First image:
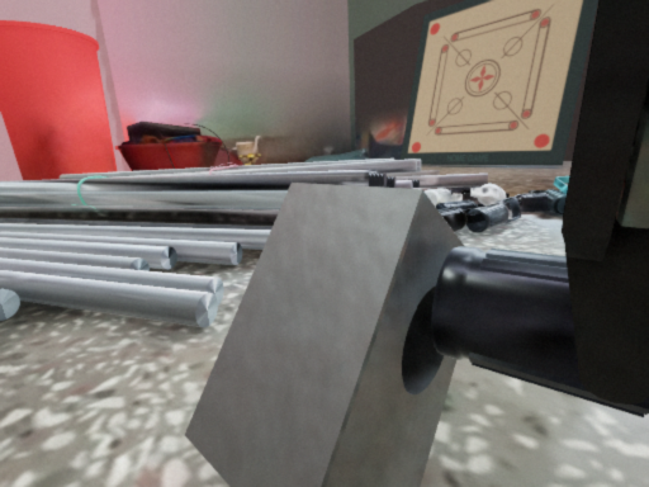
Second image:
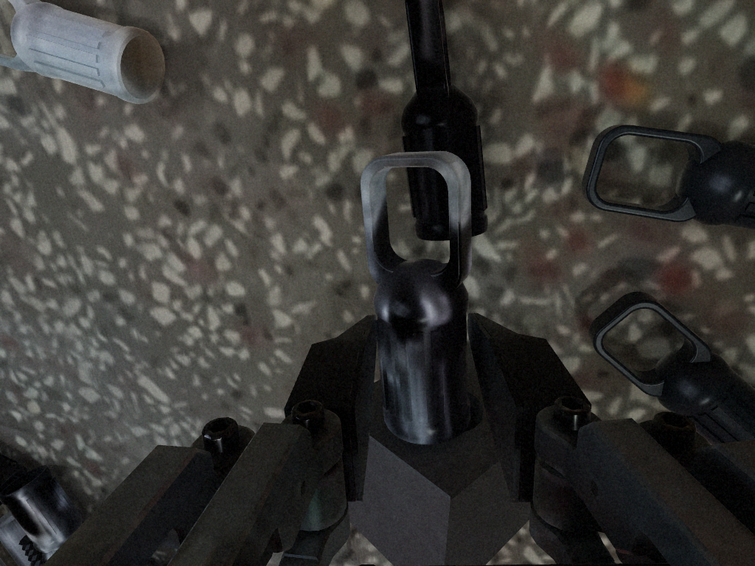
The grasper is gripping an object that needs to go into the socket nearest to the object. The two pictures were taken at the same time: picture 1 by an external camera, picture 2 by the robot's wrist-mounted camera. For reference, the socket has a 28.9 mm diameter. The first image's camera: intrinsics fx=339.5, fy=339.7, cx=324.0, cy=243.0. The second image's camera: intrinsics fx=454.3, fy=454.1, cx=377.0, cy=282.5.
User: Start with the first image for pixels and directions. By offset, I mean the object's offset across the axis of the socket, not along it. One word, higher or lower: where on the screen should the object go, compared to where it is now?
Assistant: lower

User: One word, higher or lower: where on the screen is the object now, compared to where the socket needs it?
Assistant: higher

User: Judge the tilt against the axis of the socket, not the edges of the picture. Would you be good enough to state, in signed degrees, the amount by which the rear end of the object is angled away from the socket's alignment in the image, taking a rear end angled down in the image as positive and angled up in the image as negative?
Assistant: -4°

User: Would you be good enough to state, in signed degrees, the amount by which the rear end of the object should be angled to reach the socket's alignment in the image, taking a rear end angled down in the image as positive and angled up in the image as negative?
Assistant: +4°

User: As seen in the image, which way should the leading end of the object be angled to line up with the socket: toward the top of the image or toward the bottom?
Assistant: top

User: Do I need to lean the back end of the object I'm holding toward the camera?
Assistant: Yes.
